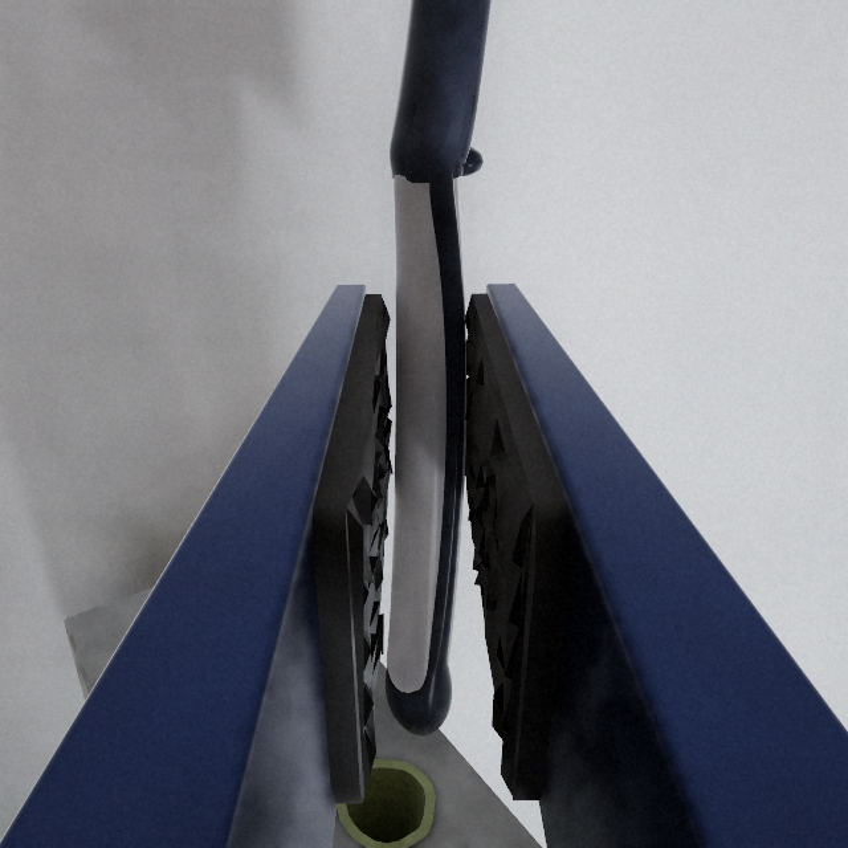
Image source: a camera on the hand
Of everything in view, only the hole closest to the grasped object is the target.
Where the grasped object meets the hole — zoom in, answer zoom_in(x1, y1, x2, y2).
zoom_in(160, 368, 640, 848)
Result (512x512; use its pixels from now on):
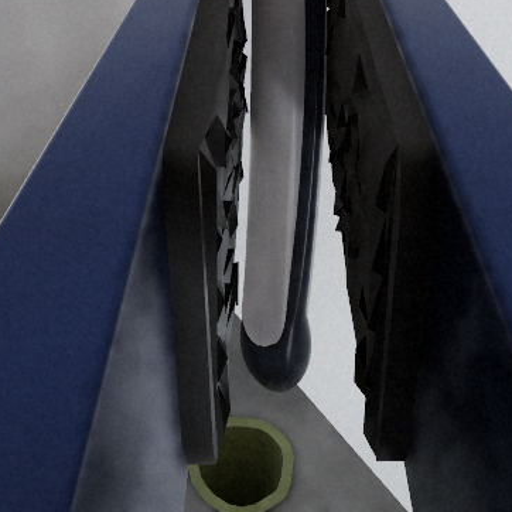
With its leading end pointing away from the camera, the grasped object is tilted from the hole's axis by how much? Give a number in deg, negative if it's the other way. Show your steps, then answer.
If it were straight, the grasped object would be seen about 42° from end-on
It's seen about 41° from end-on
Its tail end leans 42 - 41 = 1° towards the camera, so its leading end points away from the camera
=> 1
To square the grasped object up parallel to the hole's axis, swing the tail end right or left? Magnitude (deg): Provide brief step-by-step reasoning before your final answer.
Leading end at (275, 370)
50 mm back along its center line: (281, 66)
If it were straight, that would be at (279, 63)
The difference has a component of 2.2 px right
At about 8.49 px/mm, that's 2.2 / 8.49 = 0.3 mm
Its tail end leans asin(0.3 / 50) = 0° that way
=> 0 degrees
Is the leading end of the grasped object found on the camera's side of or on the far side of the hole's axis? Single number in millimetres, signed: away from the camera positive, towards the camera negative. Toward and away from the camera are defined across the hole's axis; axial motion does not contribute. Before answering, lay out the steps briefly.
Leading end at (275, 370), hole at (240, 463)
Gap along the axis ≈ 9.7 mm
Pushed straight in, it lands at (274, 416)
Its miss has a component of 46.1 px away from the camera
Scale that way ≈ 6.02 px/mm
Offset = 46.1 / 6.02 = 7.7 mm
=> 7.7
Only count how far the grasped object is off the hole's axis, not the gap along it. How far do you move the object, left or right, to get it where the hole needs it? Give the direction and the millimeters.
4.9 mm left
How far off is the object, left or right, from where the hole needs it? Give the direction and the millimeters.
4.9 mm right
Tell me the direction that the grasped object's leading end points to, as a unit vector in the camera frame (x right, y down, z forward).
[-0.02, 0.90, 0.44]
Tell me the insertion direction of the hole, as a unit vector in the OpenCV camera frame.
[-0.01, 0.90, 0.43]
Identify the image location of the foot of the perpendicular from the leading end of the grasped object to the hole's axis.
(240, 415)
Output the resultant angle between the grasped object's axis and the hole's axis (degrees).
1 degree
